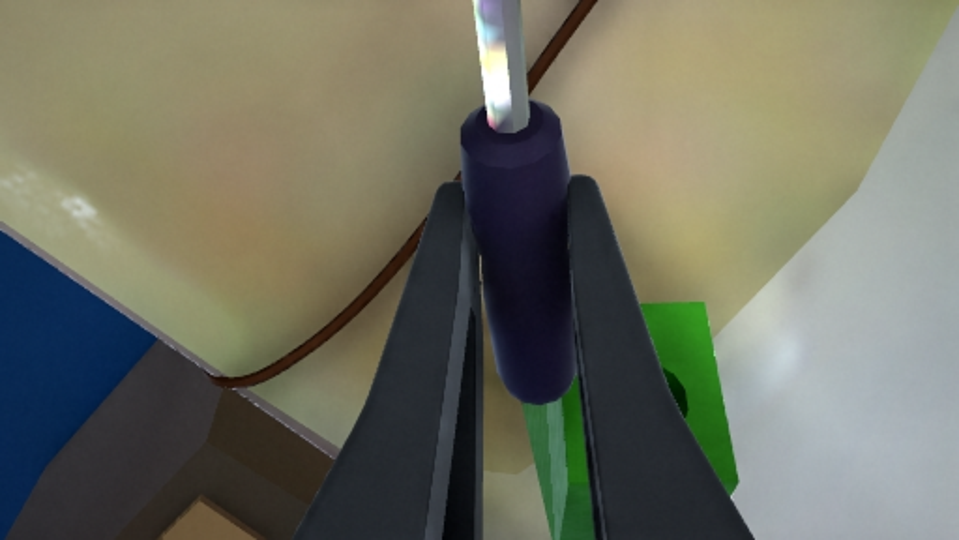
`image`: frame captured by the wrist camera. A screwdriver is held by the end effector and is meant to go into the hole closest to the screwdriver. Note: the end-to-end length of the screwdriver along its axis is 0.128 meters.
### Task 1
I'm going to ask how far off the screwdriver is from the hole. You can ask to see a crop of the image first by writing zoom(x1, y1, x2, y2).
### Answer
zoom(330, 80, 790, 540)
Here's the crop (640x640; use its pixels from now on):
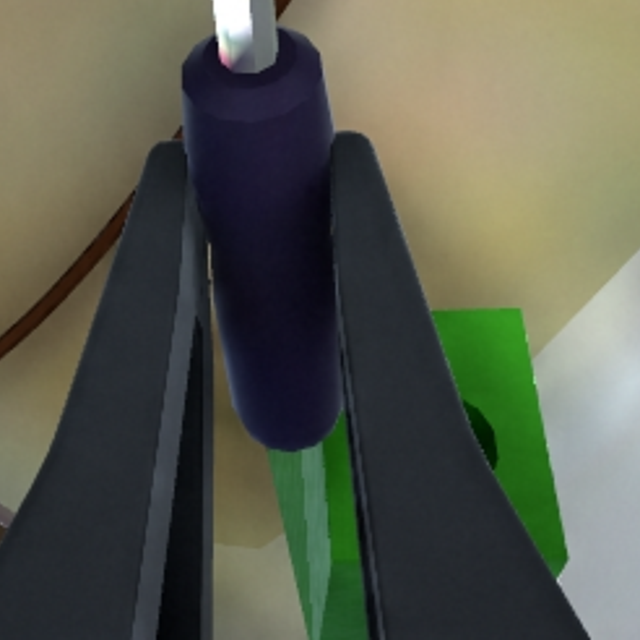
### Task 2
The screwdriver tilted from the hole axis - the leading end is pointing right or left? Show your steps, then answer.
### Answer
Leading end at x=290, y=413
50 mm back along its center line: x=255, y=100
If it were straight, that would be at x=308, y=133
The difference has a component of 60.2 px left
At about 11.75 px/mm, that's 60.2 / 11.75 = 5.1 mm
Its tail end leans asin(5.1 / 50) = 6° that way, so its leading end points right
Answer: Right
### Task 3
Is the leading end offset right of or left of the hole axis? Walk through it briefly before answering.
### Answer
Leading end at x=290, y=413, hole at x=437, y=445
Gap along the axis ≈ 3.9 mm
Pushed straight in, it lands at x=289, y=428
Its miss has a component of 148.6 px left
Scale that way ≈ 8.48 px/mm
Offset = 148.6 / 8.48 = 17.5 mm
Answer: Left
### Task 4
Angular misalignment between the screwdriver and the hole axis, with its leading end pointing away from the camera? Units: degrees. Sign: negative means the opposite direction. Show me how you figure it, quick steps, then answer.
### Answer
If it were straight, the screwdriver would be seen about 28° from end-on
It's seen about 32° from end-on
Its tail end leans 32 - 28 = 4° away from the camera, so its leading end points toward the camera
Answer: -4
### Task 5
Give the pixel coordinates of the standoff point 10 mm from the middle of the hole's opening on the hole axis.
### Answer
x=449, y=406
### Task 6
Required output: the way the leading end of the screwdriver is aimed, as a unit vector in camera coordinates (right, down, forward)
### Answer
[0.11, 0.63, 0.77]
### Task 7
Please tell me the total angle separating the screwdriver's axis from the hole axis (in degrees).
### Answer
7°
